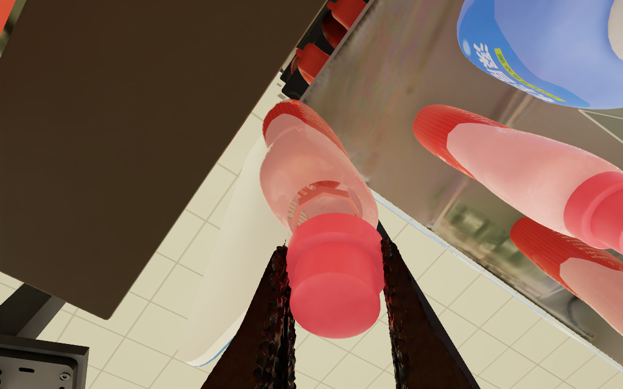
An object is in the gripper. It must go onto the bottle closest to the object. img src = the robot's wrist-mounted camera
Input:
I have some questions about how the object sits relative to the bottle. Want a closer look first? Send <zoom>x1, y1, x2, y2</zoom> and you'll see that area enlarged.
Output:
<zoom>200, 130, 420, 350</zoom>
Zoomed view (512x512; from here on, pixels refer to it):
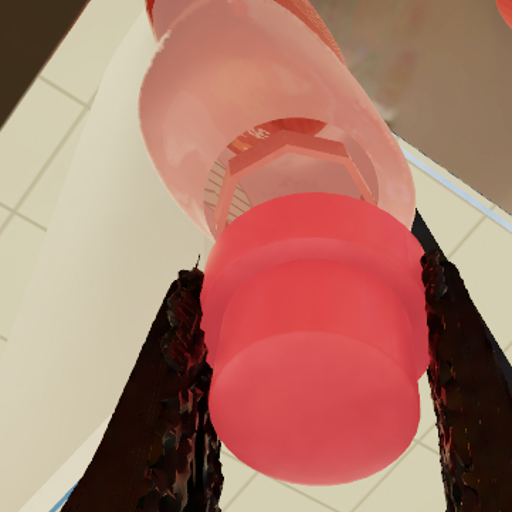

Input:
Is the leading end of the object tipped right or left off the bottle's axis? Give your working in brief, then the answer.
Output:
Leading end at (317, 291)
20 mm back along its center line: (314, 379)
If it were straight, that would be at (339, 368)
The difference has a component of 27.1 px left
At about 7.3 px/mm, that's 27.1 / 7.3 = 3.7 mm
Its tail end leans asin(3.7 / 20) = 11° that way, so its leading end points right
Answer: Right

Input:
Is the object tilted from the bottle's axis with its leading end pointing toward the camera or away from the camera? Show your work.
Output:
Leading end at (317, 291)
20 mm back along its center line: (314, 379)
If it were straight, that would be at (339, 368)
The difference has a component of 5.7 px away from the camera
At about 5.96 px/mm, that's 5.7 / 5.96 = 1.0 mm
Its tail end leans asin(1.0 / 20) = 3° that way, so its leading end points toward the camera
Answer: Toward
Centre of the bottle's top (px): (296, 219)
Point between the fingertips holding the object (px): (314, 280)
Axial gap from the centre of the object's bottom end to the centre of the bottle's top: 25.6 mm
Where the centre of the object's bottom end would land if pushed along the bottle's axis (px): (296, 219)
